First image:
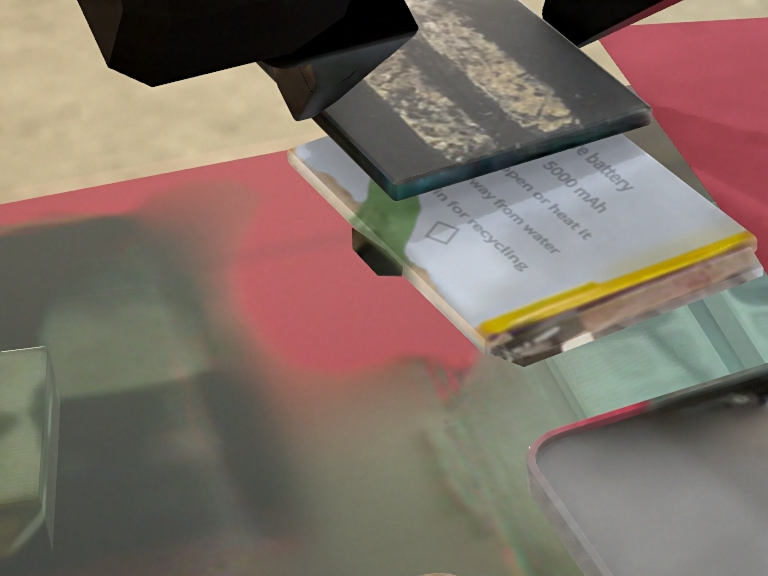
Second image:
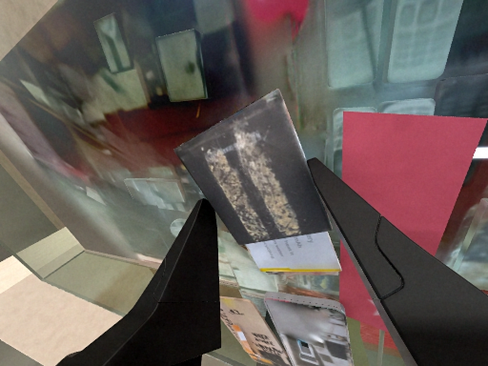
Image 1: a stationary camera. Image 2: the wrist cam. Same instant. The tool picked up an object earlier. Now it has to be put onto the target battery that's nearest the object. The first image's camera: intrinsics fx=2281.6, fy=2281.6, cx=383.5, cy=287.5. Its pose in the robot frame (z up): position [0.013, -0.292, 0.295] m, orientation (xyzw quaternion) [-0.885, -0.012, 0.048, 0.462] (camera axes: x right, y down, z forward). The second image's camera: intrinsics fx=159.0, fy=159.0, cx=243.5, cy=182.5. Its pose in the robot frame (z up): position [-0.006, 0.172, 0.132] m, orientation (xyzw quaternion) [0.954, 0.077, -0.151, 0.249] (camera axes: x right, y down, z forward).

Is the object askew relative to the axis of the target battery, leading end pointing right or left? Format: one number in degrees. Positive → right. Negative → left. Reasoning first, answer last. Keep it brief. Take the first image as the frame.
Leading end at [433, 79]
10 mm back along its center line: [433, 37]
If it were straight, that would be at [430, 37]
The difference has a component of 3.7 px right
At about 4.82 px/mm, that's 3.7 / 4.82 = 0.8 mm
Its back end leans asin(0.8 / 10) = 5° that way, so its leading end points left
So: -5
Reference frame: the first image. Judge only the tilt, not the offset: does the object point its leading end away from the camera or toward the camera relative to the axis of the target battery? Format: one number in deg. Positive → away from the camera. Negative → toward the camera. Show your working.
If it were straight, the object would be seen about 61° from end-on
It's seen about 59° from end-on
Its back end leans 61 - 59 = 2° toward the camera, so its leading end points away from the camera
So: 2
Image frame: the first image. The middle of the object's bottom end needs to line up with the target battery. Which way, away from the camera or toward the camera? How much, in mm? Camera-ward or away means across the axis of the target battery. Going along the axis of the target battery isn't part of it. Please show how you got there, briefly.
The first image: leading end at [433, 79], target battery at [511, 188]
The second image: leading end at [254, 186], target battery at [275, 230]
Let g be the gap along the axis, d the offset away from the first image's camera, and s the offset to the right in the first image
s ≈ -14.6 mm
In the first image it looks 23.8 mm out along the axis: 0.84 g + 0.53 d + 0.01 s = 23.8
In the second image it looks -19.5 mm out along the axis: 0.7 g - 0.72 d - 0.04 s = -19.5
Solving: g = 6.8 mm, d = 34.5 mm
So: 34.5 mm toward
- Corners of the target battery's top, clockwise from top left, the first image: [281, 146], [533, 61], [761, 234], [484, 341]
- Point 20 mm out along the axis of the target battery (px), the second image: [269, 254]
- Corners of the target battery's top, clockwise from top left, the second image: [210, 189], [300, 159], [343, 272], [260, 272]
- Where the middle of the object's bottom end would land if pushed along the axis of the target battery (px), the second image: [257, 181]
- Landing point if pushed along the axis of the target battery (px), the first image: [435, 105]
